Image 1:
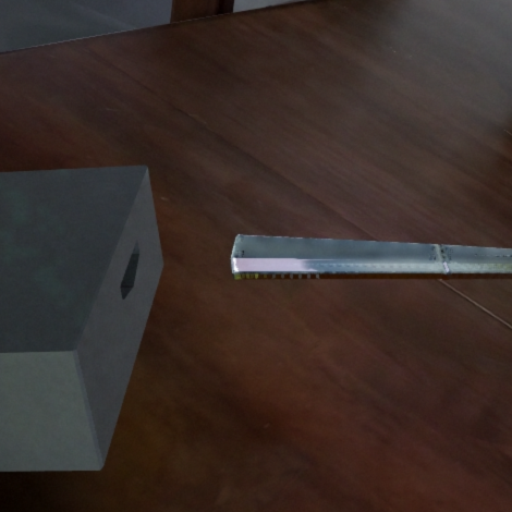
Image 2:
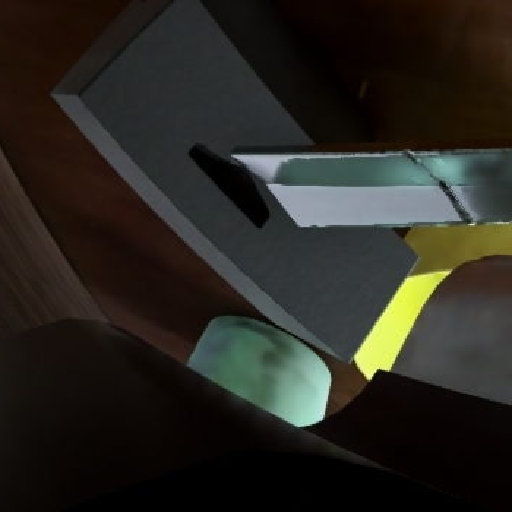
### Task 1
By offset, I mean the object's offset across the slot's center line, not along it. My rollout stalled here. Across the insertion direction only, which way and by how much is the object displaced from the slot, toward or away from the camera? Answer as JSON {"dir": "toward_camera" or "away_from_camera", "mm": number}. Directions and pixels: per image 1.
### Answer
{"dir": "away_from_camera", "mm": 2.1}

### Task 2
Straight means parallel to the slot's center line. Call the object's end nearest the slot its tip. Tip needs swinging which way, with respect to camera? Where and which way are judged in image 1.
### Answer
Away from the camera.

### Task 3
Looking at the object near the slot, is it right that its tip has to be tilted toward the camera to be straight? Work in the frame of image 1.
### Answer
No

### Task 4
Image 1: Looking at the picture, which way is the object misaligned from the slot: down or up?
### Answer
Up

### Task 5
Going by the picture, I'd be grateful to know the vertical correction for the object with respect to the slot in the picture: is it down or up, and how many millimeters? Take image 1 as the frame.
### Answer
Down, 2.7 mm

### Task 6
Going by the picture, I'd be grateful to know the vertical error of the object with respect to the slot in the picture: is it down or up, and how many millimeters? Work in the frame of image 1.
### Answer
Up, 2.7 mm

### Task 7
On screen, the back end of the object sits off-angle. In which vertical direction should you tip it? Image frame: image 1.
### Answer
Up

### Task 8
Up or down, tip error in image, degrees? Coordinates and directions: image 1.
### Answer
Up 3°
